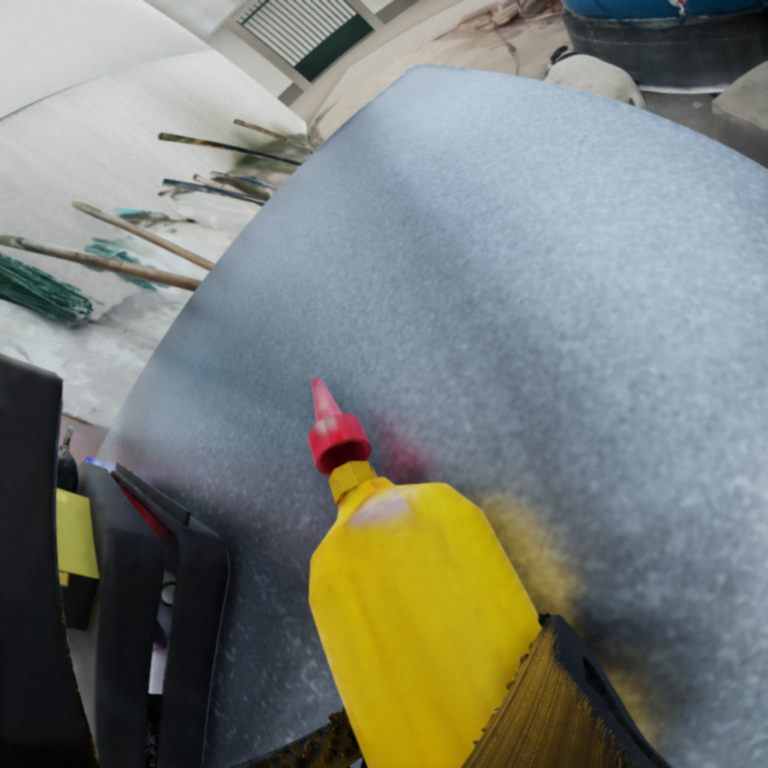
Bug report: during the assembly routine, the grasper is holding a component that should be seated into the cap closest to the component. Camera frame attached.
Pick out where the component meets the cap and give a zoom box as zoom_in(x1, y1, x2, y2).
zoom_in(240, 390, 490, 640)
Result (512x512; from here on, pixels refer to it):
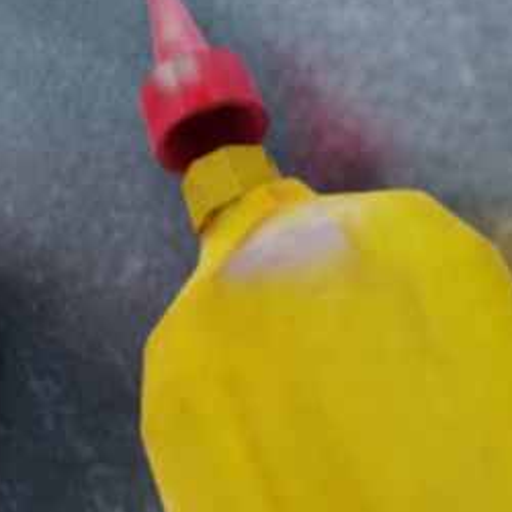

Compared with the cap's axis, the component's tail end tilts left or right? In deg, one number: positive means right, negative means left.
-1

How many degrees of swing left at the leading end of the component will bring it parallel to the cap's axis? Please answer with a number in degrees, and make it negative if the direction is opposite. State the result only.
1

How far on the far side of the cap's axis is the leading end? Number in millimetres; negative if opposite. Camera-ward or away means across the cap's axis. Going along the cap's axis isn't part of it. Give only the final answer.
2.0

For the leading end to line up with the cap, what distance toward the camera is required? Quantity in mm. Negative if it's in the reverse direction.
2.0

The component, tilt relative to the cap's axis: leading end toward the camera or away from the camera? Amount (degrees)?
Away, 1 deg

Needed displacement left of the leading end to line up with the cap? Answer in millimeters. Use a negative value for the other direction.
0.4

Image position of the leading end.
(228, 173)

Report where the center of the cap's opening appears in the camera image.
(212, 138)

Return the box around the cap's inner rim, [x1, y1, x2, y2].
[161, 104, 262, 169]

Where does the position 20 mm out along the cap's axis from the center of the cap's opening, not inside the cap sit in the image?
(252, 244)

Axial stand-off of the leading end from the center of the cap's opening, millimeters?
5.9 mm

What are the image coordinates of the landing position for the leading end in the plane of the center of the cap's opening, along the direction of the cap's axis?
(217, 143)
